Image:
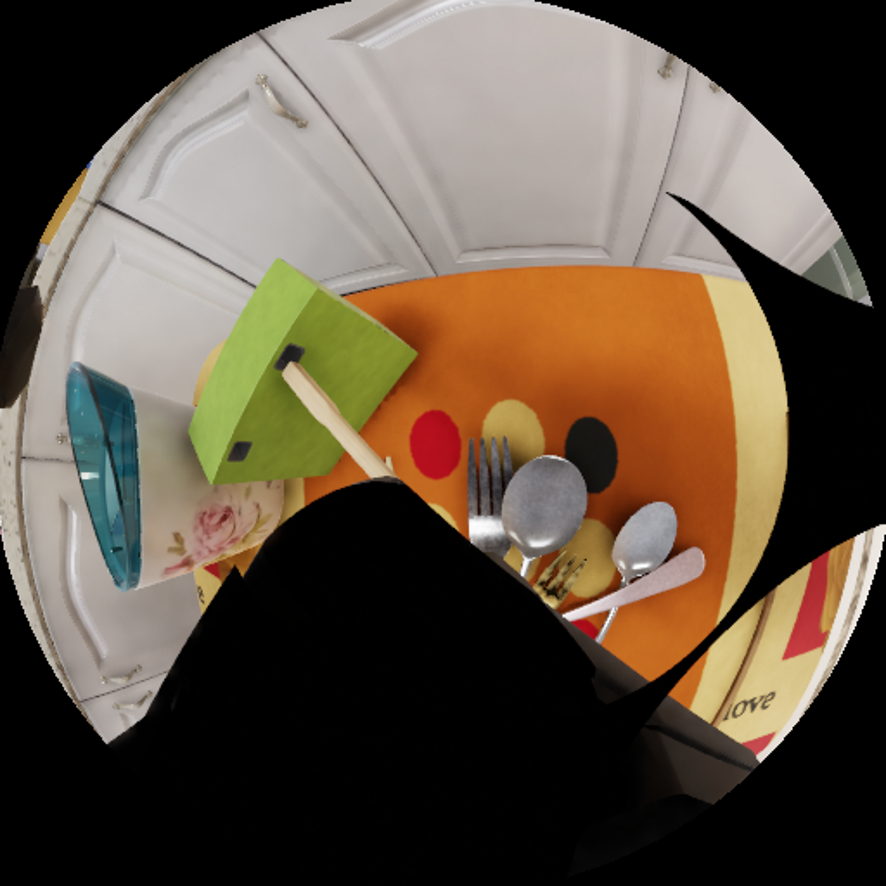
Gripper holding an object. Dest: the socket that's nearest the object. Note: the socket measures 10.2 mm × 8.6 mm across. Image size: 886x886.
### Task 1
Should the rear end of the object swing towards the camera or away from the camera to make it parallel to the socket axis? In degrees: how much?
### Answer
0°
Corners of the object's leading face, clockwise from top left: (289, 359), (299, 362), (290, 377), (279, 374)
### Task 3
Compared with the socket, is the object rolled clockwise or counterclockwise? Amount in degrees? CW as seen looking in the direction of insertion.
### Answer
Can't tell exactly from this view: somewhere between 16° clockwise and 15° counterclockwise. A closer look or another angle would help.
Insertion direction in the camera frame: [-0.70, -0.66, 0.27]
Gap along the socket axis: 2.4 mm
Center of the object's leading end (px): (289, 368)
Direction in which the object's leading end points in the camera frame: [-0.70, -0.66, 0.26]
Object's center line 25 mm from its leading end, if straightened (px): (323, 409)
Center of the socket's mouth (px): (289, 358)
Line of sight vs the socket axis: 44°
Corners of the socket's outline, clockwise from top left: (288, 344), (304, 350), (291, 371), (274, 367)
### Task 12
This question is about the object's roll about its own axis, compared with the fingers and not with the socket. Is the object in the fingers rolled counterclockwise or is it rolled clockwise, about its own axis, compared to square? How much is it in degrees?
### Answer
Unclear from this view: probably between 1° clockwise and 30° counterclockwise. I'd look again from closer, or from another side.
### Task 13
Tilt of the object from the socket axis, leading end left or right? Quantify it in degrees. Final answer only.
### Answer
0°
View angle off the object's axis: 45°
